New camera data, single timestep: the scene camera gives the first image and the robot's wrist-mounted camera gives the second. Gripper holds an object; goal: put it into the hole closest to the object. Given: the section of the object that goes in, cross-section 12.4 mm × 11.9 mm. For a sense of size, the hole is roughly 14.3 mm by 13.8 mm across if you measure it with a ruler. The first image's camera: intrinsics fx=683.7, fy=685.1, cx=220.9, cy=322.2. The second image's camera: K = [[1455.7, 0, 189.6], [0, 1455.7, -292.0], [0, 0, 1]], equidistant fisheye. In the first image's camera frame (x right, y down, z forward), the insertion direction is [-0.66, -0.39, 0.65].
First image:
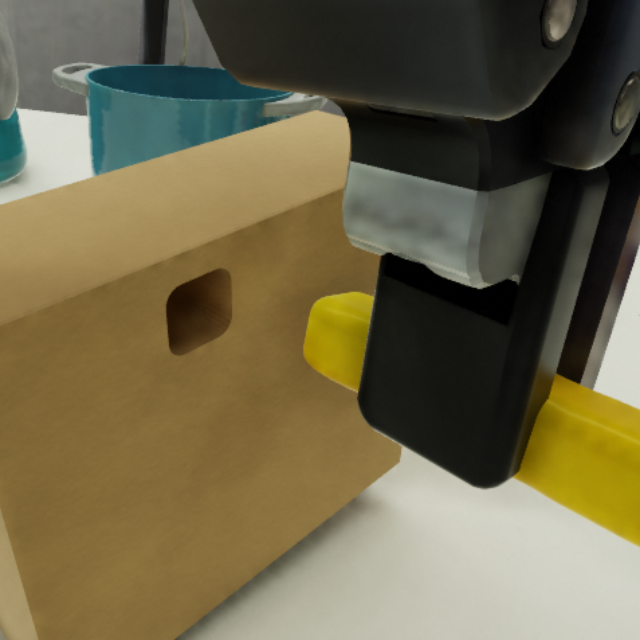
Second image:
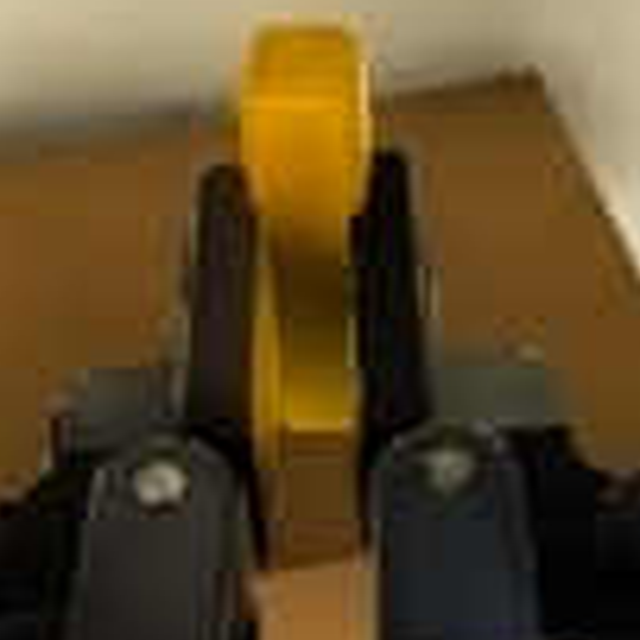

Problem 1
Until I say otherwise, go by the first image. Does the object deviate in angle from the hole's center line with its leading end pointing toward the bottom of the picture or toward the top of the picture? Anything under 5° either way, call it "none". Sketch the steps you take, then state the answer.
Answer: Leading end at [324, 323]
30 mm back along its center line: [499, 408]
If it were straight, that would be at [499, 415]
The difference has a component of 5.9 px toward the top of the picture
At about 7.81 px/mm, that's 5.9 / 7.81 = 0.8 mm
Its tail end leans asin(0.8 / 30) = 2° that way, so its leading end points toward the bottom of the picture
Answer: none
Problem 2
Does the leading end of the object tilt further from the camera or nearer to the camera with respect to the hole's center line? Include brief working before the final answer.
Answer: Leading end at [324, 323]
30 mm back along its center line: [499, 408]
If it were straight, that would be at [499, 415]
The difference has a component of 3.1 px nearer to the camera
At about 2.56 px/mm, that's 3.1 / 2.56 = 1.2 mm
Its tail end leans asin(1.2 / 30) = 2° that way, so its leading end points further from the camera
Answer: further
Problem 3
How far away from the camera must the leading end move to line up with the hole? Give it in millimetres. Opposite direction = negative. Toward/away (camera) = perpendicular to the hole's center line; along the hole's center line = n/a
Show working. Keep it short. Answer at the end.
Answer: The first image: leading end at [324, 323], hole at [200, 312]
The second image: leading end at [329, 402], hole at [406, 471]
Let g be the gap along the axis, d the offset away from the first image's camera, and s the offset downward in the first image
s ≈ -8.2 mm
In the first image it looks 17.7 mm out along the axis: 0.74 g + 0.67 d + 0.03 s = 17.7
In the second image it looks -8.5 mm across the axis (right is positive): -0.83 d + 0.55 s = -8.5
Solving: g = 19.9 mm, d = 4.8 mm
Answer: -4.8
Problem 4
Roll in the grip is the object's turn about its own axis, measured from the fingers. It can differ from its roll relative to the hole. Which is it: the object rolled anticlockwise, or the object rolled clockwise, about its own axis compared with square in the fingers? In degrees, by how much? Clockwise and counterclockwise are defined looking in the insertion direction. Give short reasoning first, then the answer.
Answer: Across its leading end, its midline runs from [318, 355] to [331, 291]
Square in the fingers, that would run from [320, 354] to [328, 291]
So it's rolled about 5° clockwise
Answer: clockwise, 5°
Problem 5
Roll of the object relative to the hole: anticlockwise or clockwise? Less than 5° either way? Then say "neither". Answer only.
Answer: clockwise
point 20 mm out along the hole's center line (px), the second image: [399, 370]
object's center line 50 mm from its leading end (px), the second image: [300, 76]
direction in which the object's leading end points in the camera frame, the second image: [0.11, 0.91, 0.40]
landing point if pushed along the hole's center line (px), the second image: [340, 501]
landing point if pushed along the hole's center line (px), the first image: [239, 279]
